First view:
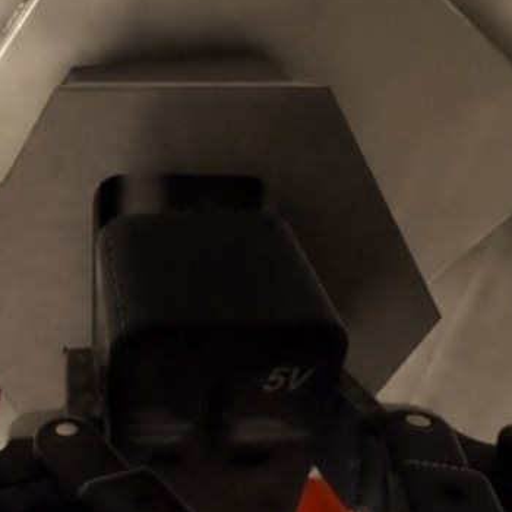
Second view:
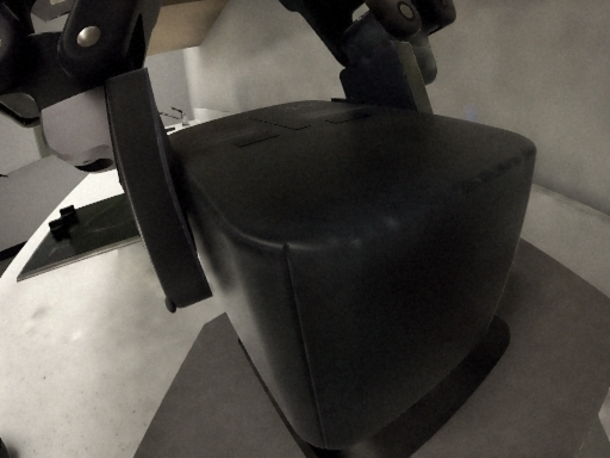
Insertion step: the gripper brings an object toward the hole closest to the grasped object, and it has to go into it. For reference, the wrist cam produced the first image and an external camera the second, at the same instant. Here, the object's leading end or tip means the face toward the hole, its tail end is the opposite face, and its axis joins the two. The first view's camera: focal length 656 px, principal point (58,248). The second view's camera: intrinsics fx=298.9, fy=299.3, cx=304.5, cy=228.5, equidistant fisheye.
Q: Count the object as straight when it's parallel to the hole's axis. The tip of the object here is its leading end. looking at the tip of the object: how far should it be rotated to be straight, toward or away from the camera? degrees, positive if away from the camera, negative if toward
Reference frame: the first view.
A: +21°
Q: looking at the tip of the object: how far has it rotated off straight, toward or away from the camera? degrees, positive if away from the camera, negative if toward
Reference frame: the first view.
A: -21°
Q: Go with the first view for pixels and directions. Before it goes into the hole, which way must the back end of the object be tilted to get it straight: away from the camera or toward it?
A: The back end must be tilted 21° toward the camera.
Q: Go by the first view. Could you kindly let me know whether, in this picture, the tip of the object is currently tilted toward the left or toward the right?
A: The tip is tilted toward the left.
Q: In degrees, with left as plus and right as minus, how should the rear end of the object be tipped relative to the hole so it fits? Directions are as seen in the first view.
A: +6°
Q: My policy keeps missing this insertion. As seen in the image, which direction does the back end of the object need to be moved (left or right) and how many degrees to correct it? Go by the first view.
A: Left, 6 degrees
